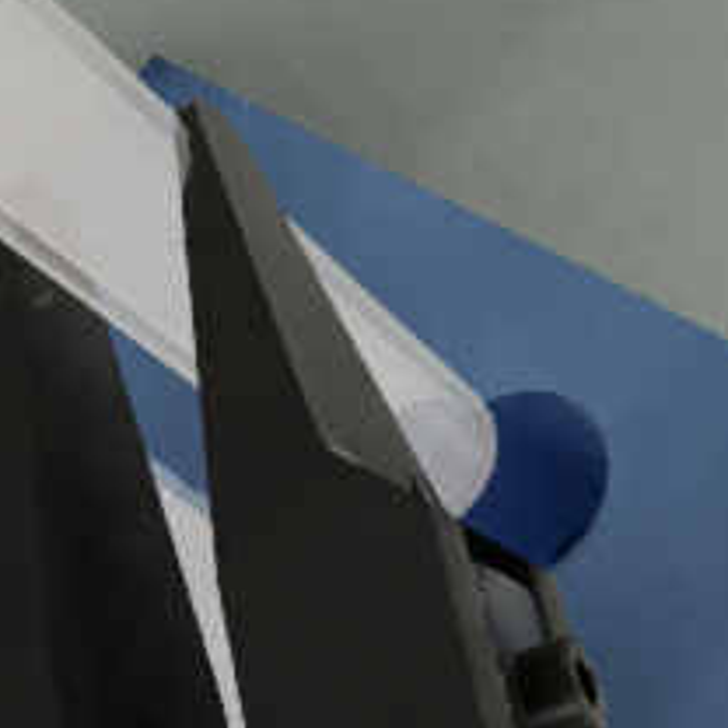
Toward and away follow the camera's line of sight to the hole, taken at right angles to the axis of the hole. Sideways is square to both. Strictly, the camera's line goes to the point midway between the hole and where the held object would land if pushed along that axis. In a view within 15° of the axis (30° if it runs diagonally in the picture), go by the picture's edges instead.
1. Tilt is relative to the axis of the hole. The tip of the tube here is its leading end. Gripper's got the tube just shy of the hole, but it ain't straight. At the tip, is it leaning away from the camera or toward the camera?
Away
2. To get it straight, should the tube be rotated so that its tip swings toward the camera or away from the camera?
Toward the camera
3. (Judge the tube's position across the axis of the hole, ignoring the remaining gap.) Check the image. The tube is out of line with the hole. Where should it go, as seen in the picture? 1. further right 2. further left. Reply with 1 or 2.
1
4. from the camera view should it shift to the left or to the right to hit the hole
to the right
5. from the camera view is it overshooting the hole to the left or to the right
to the left
